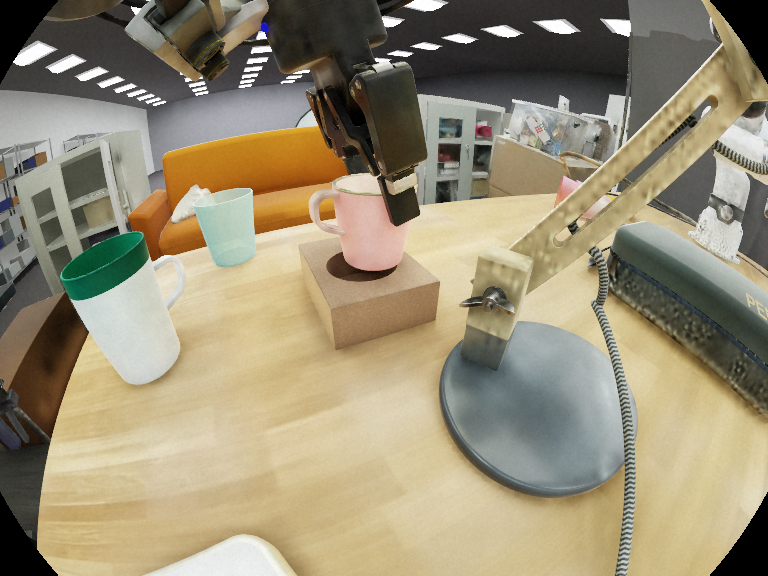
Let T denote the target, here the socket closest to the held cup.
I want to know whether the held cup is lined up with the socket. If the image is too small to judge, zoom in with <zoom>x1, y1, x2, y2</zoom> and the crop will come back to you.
<zoom>320, 170, 470, 320</zoom>
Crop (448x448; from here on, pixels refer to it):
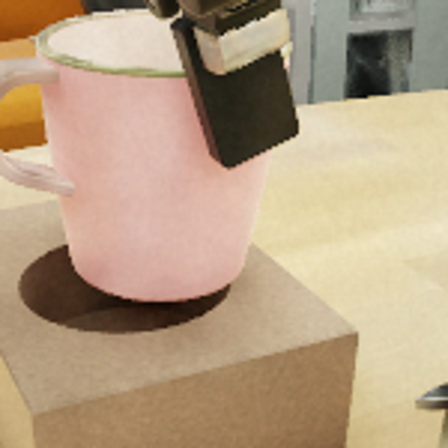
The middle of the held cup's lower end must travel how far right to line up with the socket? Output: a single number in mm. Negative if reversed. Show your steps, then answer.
Bottom at (157, 260), socket at (124, 278)
Gap along the axis ≈ 1.7 mm
Pushed straight in, it lands at (158, 265)
Its miss has a component of 33.5 px right
Scale that way ≈ 3.49 px/mm
Offset = 33.5 / 3.49 = 9.6 mm
Answer: -9.6
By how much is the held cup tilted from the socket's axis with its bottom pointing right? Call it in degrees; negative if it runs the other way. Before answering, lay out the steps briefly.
Bottom at (157, 260)
50 mm back along its center line: (161, 95)
If it were straight, that would be at (155, 93)
The difference has a component of 6.4 px right
At about 3.77 px/mm, that's 6.4 / 3.77 = 1.7 mm
Its rear end leans asin(1.7 / 50) = 2° that way, so its bottom points left
Answer: -2
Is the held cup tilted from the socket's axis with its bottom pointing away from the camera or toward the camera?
Away
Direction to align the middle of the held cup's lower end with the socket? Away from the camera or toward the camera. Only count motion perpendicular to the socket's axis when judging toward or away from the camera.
Toward
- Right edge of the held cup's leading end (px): (242, 260)
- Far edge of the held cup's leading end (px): (155, 222)
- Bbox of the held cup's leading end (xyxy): [72, 223, 243, 304]
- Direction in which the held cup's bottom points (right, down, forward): [-0.04, 0.83, 0.56]
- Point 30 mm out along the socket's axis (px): (121, 179)
